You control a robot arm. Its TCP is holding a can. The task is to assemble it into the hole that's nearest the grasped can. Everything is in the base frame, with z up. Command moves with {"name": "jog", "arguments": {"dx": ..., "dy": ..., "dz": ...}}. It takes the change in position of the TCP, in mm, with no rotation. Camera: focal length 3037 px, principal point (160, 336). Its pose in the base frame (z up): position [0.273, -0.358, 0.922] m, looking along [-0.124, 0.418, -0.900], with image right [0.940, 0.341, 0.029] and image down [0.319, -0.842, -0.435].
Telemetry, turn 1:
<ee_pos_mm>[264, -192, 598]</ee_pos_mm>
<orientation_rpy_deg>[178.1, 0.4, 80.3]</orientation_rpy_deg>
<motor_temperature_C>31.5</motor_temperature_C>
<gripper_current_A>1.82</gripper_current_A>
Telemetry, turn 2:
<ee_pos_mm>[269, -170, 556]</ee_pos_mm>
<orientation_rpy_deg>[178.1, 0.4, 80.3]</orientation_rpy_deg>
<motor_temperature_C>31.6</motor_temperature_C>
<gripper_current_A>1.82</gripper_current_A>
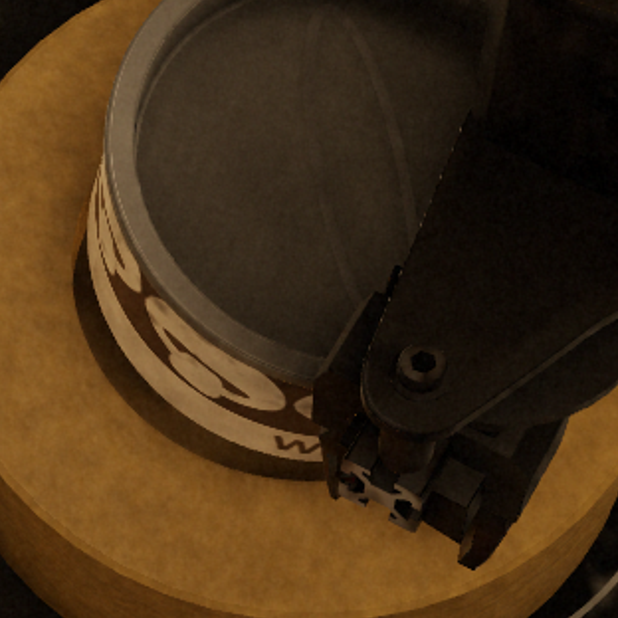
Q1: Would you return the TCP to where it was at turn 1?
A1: {"name": "jog", "arguments": {"dx": -5, "dy": -22, "dz": 42}}

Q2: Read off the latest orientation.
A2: [178.1, 0.4, 80.3]

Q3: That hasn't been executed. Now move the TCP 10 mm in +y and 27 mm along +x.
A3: {"name": "jog", "arguments": {"dx": 27, "dy": 10, "dz": 0}}
